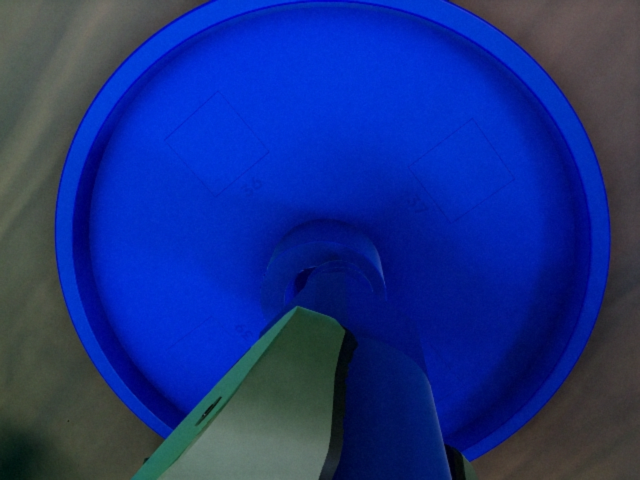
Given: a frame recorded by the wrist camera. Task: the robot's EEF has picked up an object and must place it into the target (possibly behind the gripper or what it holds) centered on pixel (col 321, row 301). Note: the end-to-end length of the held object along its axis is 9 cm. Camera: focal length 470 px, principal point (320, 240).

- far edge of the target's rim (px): (319, 335)
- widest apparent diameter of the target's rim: 75 px
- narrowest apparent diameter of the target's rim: 68 px
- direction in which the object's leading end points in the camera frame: [0.03, -0.51, 0.86]
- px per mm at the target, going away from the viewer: 2.6
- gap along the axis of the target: 0.005 m
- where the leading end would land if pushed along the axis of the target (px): (338, 274)

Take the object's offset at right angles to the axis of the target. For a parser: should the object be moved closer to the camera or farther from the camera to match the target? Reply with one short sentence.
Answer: It should be moved farther from the camera.

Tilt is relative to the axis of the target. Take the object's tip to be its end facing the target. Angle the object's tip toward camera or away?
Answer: away

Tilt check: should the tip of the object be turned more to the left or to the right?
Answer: right

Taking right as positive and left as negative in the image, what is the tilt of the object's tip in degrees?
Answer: -2°
